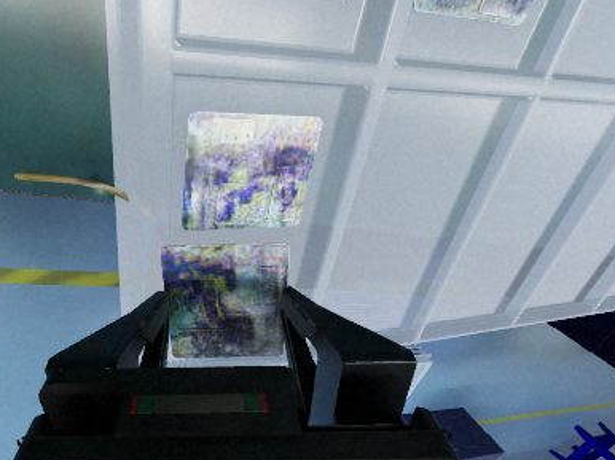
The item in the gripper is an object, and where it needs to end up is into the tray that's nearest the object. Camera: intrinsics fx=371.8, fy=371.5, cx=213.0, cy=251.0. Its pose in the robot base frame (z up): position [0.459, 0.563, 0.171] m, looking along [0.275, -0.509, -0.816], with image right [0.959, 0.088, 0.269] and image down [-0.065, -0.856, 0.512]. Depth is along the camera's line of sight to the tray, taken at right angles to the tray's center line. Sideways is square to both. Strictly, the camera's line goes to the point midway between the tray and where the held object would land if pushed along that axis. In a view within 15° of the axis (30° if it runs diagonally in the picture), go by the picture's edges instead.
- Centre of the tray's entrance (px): (251, 258)
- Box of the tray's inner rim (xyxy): [163, 71, 372, 383]
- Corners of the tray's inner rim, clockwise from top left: (172, 71), (372, 84), (294, 361), (163, 383)
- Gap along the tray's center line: 18 mm
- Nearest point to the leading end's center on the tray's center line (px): (264, 277)
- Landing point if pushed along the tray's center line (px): (216, 283)
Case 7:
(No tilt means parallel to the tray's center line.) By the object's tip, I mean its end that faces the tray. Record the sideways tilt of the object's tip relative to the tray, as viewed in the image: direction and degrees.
Right, 13°
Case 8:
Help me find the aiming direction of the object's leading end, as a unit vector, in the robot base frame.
[0.29, -0.05, -0.96]
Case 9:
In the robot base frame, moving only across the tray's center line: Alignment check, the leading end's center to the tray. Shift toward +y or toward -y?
+y
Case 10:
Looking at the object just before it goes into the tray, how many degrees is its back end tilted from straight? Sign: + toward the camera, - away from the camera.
+11°
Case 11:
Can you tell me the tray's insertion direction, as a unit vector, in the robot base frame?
[0.00, 0.00, -1.00]
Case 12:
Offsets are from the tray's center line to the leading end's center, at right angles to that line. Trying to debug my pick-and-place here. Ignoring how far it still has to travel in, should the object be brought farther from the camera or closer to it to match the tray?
Closer
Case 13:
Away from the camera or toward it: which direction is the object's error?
Away from the camera.
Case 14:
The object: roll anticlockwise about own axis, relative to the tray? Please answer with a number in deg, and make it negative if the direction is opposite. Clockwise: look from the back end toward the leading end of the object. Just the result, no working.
7
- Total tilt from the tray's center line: 17°
